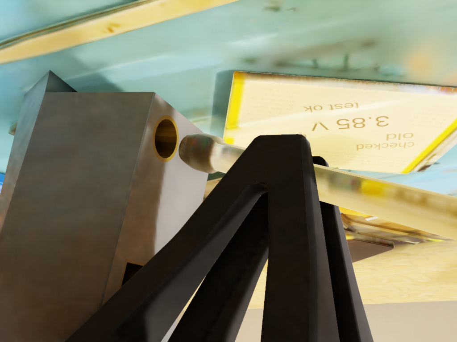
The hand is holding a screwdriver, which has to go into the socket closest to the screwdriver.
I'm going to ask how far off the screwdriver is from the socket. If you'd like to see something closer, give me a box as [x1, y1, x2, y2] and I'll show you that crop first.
[120, 80, 260, 220]
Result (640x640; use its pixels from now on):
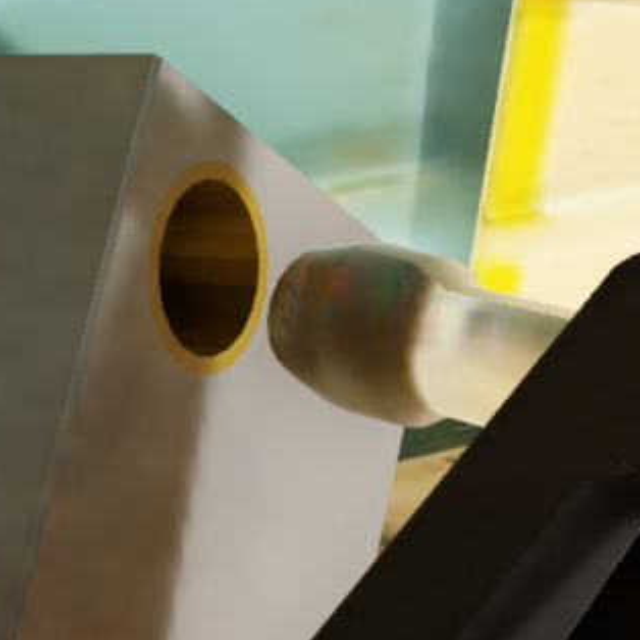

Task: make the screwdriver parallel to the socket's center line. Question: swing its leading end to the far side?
no

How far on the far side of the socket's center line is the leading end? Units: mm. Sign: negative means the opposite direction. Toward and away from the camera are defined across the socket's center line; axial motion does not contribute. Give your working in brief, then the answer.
Leading end at [317, 313], socket at [210, 268]
Gap along the axis ≈ 8.9 mm
Pushed straight in, it lands at [206, 307]
Its miss has a component of 2.2 px to the near side
Scale that way ≈ 8.13 px/mm
Offset = 2.2 / 8.13 = 0.3 mm
Final answer: -0.3

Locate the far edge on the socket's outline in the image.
[259, 271]

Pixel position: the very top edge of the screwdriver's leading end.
[327, 242]

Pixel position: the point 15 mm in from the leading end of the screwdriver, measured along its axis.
[478, 355]

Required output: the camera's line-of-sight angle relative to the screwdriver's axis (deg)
44°

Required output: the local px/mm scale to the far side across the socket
8.1

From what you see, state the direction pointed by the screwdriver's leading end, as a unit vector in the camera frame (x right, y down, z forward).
[-0.72, -0.21, 0.66]

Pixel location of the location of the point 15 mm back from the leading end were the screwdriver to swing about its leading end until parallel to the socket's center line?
[518, 325]
